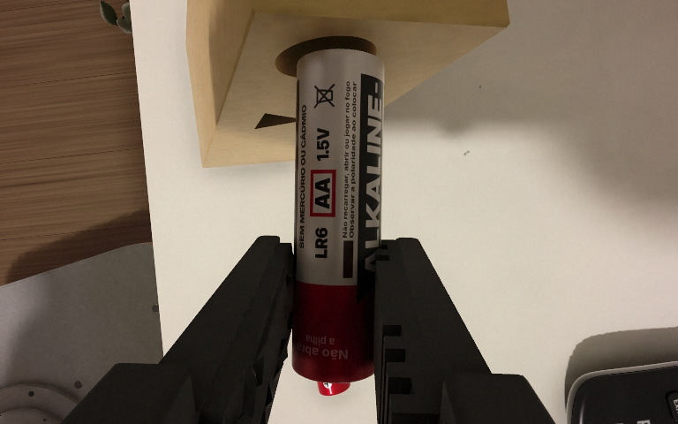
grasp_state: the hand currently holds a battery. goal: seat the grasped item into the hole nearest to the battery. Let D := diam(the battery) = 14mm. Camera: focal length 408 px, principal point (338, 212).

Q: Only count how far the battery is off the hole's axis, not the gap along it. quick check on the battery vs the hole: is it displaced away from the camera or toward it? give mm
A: toward the camera, 6 mm

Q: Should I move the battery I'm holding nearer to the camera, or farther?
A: I should move it farther.

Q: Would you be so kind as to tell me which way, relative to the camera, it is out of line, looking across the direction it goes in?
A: Toward the camera

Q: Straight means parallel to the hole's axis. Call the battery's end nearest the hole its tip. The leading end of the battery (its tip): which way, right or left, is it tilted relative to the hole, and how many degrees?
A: Right, 8.9°

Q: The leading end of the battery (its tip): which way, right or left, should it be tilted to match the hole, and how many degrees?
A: Left, 8.9°

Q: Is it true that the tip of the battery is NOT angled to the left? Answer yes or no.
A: yes

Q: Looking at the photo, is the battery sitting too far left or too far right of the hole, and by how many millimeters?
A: Too far right, 2 mm

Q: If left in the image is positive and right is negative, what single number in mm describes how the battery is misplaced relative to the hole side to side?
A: -2 mm

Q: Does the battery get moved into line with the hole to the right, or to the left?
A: left
